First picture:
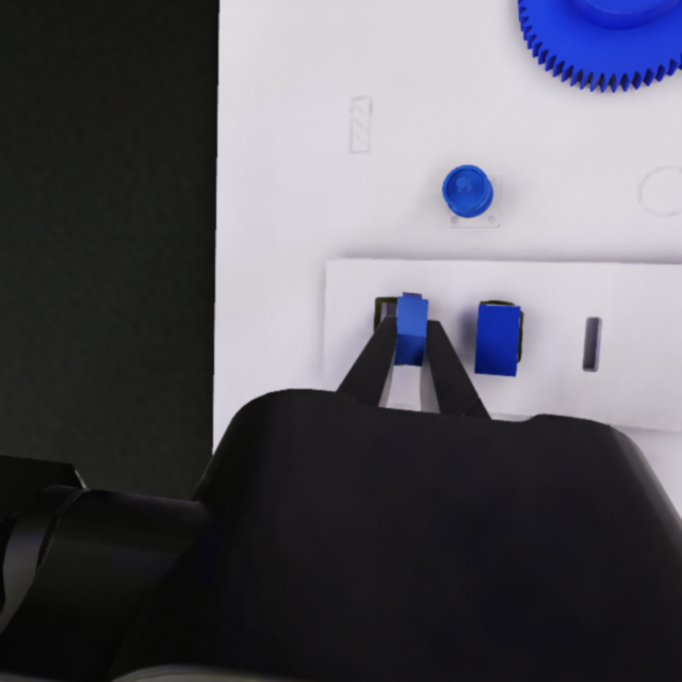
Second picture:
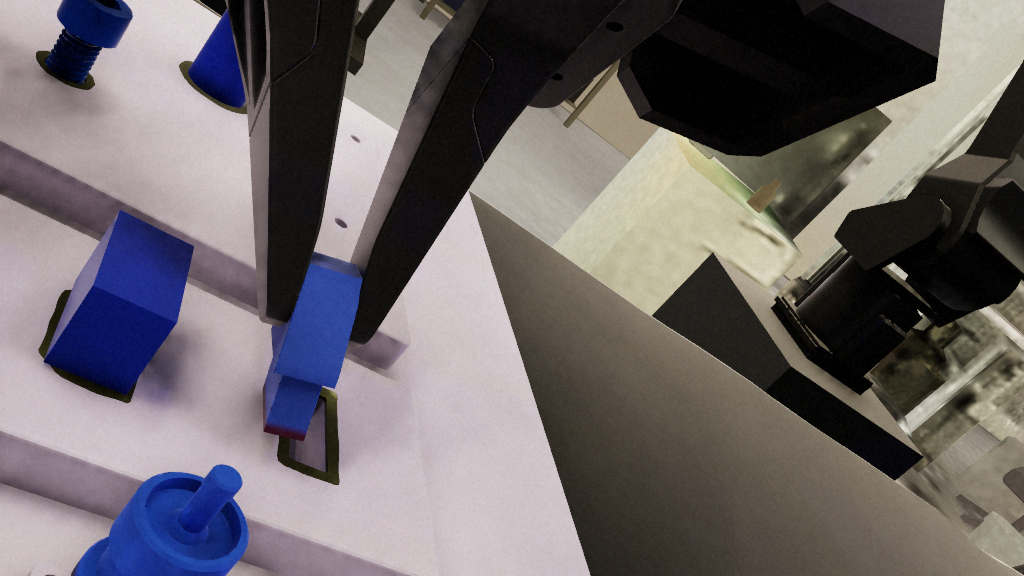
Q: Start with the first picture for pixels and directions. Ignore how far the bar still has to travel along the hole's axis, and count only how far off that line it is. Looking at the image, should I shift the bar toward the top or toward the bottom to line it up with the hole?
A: Shift it toward the bottom of the image.
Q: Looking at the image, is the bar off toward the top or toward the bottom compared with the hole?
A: It's off toward the top of the image.
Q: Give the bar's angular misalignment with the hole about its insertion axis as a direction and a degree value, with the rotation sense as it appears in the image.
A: clockwise 5 deg
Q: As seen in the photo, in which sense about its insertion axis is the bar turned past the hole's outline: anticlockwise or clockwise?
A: clockwise
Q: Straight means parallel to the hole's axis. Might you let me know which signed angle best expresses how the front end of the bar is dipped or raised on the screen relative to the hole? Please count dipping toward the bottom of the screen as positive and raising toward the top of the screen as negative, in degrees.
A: -19°
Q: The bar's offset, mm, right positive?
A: 7.7 mm
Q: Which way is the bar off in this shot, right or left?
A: It's off to the right.
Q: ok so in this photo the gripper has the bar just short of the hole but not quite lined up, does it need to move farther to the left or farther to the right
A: farther to the left
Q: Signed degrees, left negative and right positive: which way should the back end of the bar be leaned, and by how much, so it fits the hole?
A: -11°
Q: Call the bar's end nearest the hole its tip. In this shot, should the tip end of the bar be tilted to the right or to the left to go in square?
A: It should be tilted to the right.
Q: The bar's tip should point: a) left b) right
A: b
